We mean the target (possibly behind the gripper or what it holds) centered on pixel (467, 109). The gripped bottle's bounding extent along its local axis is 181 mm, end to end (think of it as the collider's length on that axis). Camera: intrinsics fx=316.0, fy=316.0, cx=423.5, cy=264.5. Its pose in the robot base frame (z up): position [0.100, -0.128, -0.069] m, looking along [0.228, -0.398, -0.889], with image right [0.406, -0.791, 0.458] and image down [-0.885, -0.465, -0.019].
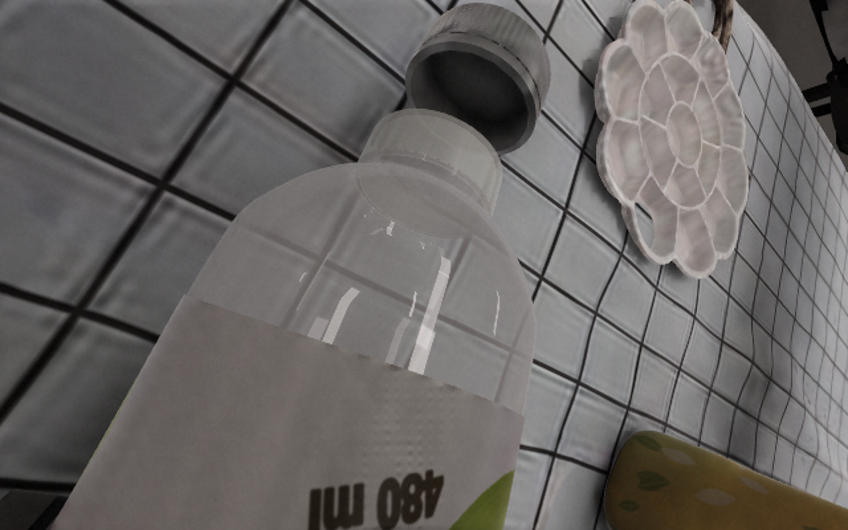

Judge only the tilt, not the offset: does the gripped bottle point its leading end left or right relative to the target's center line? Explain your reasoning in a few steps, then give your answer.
Leading end at (435, 166)
50 mm back along its center line: (364, 346)
If it were straight, that would be at (349, 340)
The difference has a component of 15.7 px right
At about 4.47 px/mm, that's 15.7 / 4.47 = 3.5 mm
Its rear end leans asin(3.5 / 50) = 4° that way, so its leading end points left
=> Left
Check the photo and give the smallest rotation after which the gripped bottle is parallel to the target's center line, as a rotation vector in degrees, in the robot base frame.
[0, -8, -1]
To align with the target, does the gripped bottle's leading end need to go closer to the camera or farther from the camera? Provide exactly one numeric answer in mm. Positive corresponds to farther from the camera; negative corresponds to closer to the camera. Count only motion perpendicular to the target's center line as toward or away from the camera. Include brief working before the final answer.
Leading end at (435, 166), target at (467, 109)
Gap along the axis ≈ 26.3 mm
Pushed straight in, it lands at (471, 92)
Its miss has a component of 17.3 px closer to the camera
Scale that way ≈ 2.47 px/mm
Offset = 17.3 / 2.47 = 7.0 mm
=> 7.0
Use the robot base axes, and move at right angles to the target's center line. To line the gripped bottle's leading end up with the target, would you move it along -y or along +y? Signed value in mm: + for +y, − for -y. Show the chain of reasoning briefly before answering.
Move right ≈ 1.1 mm, along [0.00, -0.95, 0.31]
Move farther from the camera ≈ 7.0 mm, along [0.00, -0.31, -0.95]
y: 1.1 × -0.95 + 7.0 × -0.31 = -3.2 mm
=> -3.2
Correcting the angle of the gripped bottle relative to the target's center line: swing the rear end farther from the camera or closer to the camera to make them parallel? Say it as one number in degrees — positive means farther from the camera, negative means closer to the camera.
8
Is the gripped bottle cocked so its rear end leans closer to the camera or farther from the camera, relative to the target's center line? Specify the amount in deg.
Closer, 8°
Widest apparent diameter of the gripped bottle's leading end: 138 px
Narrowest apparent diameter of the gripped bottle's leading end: 88 px
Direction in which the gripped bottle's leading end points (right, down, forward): [0.32, -0.88, 0.34]
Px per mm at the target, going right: 3.2
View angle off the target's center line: 50°
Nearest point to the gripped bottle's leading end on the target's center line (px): (433, 179)
